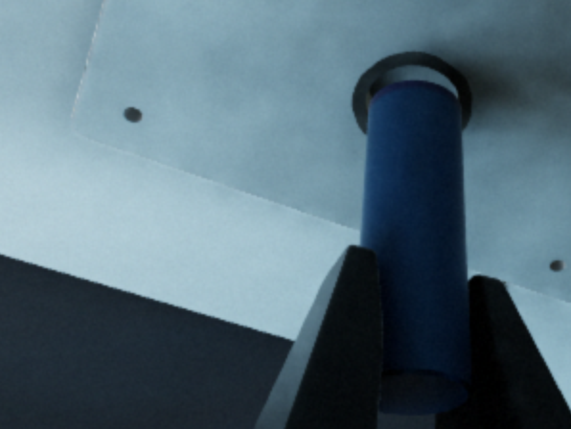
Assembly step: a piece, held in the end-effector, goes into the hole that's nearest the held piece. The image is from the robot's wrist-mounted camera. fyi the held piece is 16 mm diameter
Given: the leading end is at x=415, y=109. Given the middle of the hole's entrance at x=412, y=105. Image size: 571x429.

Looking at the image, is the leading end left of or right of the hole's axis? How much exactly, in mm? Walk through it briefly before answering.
Leading end at x=415, y=109, hole at x=412, y=105
Gap along the axis ≈ 5.1 mm
Pushed straight in, it lands at x=415, y=93
Its miss has a component of 2.5 px right
Scale that way ≈ 5.54 px/mm
Offset = 2.5 / 5.54 = 0.5 mm
Answer: right, 0.5 mm
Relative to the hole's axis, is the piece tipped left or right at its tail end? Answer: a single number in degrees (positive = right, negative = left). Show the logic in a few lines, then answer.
Leading end at x=415, y=109
30 mm back along its center line: x=412, y=264
If it were straight, that would be at x=414, y=229
The difference has a component of 1.3 px left
At about 6.96 px/mm, that's 1.3 / 6.96 = 0.2 mm
Its tail end leans asin(0.2 / 30) = 0° that way
Answer: 0
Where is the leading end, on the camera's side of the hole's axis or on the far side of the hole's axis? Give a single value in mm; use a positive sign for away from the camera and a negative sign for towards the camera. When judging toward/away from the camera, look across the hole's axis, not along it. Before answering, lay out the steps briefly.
Leading end at x=415, y=109, hole at x=412, y=105
Gap along the axis ≈ 5.1 mm
Pushed straight in, it lands at x=415, y=93
Its miss has a component of 12.8 px towards the camera
Scale that way ≈ 4.62 px/mm
Offset = 12.8 / 4.62 = 2.8 mm
Answer: -2.8
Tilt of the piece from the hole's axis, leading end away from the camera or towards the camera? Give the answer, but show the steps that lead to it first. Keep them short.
If it were straight, the piece would be seen about 34° from end-on
It's seen about 50° from end-on
Its tail end leans 50 - 34 = 16° away from the camera, so its leading end points towards the camera
Answer: towards
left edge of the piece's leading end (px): x=368, y=108
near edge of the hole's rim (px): x=412, y=65
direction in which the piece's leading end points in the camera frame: [0.00, -0.75, 0.66]
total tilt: 16°
